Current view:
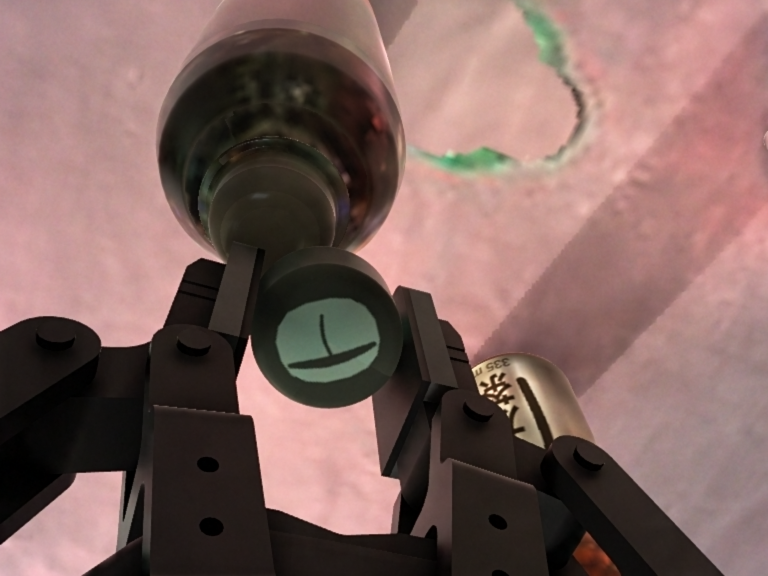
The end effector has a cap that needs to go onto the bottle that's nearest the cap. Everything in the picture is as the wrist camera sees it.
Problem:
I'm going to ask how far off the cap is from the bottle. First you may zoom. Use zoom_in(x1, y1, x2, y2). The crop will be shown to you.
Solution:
zoom_in(60, 70, 450, 460)
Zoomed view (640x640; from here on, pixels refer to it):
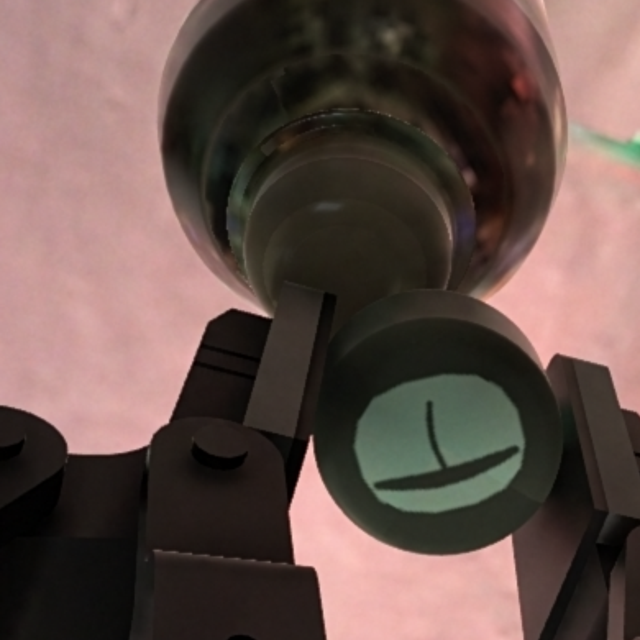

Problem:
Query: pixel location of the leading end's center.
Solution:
[431, 399]

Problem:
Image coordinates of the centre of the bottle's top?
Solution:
[344, 276]

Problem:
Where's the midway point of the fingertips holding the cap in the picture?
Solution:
[425, 411]

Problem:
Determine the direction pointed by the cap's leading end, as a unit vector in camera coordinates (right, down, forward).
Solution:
[-0.13, -0.31, 0.94]

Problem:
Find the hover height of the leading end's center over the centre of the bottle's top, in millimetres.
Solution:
6.1 mm

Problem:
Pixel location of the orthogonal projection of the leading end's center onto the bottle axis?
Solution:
[340, 297]

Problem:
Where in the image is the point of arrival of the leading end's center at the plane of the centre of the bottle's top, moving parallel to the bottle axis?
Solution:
[432, 375]

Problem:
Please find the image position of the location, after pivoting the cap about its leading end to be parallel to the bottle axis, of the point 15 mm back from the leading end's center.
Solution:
[429, 466]

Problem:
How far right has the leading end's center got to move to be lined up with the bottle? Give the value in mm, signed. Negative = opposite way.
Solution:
-12.3

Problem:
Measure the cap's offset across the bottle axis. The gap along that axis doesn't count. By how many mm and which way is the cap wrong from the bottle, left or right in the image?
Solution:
12.3 mm right

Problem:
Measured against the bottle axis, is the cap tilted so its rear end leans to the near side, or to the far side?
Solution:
Near side

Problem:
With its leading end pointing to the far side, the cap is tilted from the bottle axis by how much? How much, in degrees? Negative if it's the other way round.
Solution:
+11

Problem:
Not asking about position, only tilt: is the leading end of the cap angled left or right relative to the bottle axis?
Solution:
Left

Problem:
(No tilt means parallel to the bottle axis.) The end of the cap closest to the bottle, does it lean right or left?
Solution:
It leans left.

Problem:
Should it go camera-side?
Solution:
Yes.

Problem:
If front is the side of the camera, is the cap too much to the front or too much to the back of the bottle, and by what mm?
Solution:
Too much to the back, 12.6 mm.
